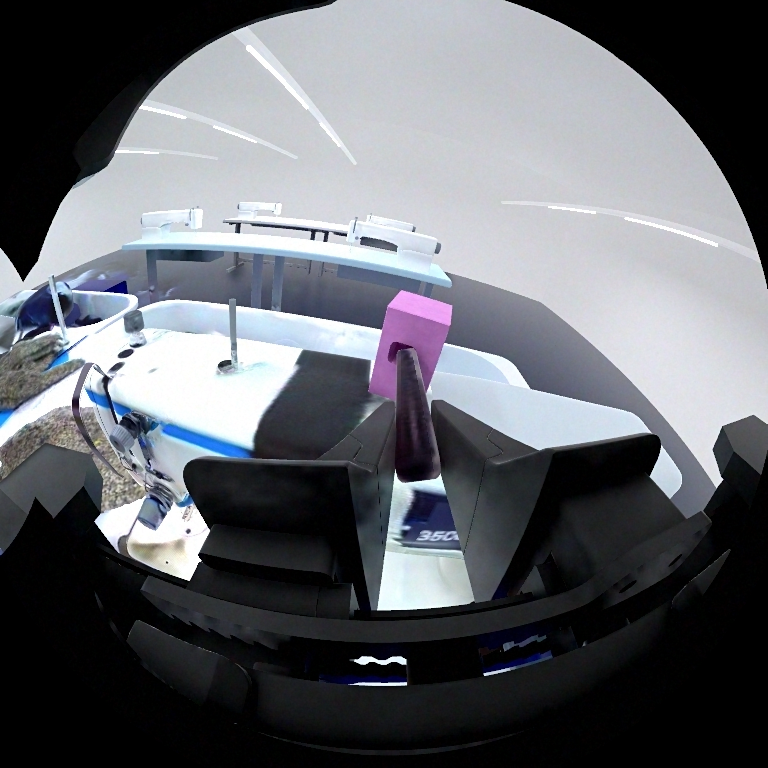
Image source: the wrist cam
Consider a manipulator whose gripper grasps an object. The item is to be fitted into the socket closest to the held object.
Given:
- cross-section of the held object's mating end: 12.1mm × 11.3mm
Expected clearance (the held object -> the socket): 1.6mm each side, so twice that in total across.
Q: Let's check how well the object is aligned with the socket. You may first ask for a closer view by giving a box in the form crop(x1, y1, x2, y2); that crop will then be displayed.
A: crop(350, 310, 450, 410)
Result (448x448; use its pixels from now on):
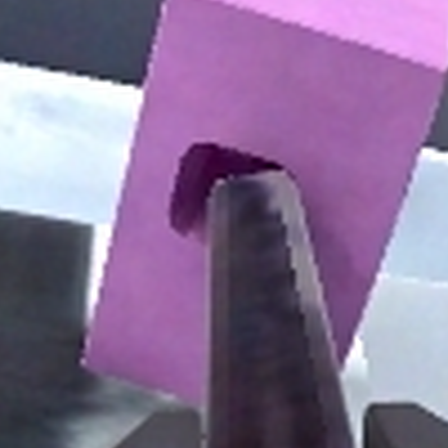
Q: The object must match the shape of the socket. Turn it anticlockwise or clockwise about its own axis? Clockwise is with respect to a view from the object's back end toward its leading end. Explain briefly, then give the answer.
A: Across its leading end, its midline runs from [215, 213] to [296, 201]
Matched to the socket, that would run from [216, 198] to [294, 215]
So it's rolled about 23° anticlockwise
=> Clockwise
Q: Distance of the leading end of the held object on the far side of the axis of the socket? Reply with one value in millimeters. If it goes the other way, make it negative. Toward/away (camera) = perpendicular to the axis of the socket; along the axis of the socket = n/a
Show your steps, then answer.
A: Leading end at [255, 207], socket at [231, 201]
Gap along the axis ≈ 2.9 mm
Pushed straight in, it lands at [259, 197]
Its miss has a component of 15.1 px nearer to the camera
Scale that way ≈ 6.88 px/mm
Offset = 15.1 / 6.88 = 2.2 mm
=> -2.2
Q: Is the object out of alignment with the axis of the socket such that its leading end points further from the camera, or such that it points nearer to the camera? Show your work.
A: Leading end at [255, 207]
50 mm back along its center line: [278, 434]
If it were straight, that would be at [164, 432]
The difference has a component of 35.2 px nearer to the camera
At about 8.5 px/mm, that's 35.2 / 8.5 = 4.1 mm
Its back end leans asin(4.1 / 50) = 5° that way, so its leading end points further from the camera
=> Further
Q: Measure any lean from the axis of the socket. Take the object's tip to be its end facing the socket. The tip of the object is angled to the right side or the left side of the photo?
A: It is angled to the left side.
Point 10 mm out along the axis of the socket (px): [215, 235]
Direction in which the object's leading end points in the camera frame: [0.03, -0.51, 0.86]
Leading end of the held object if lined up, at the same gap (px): [226, 211]
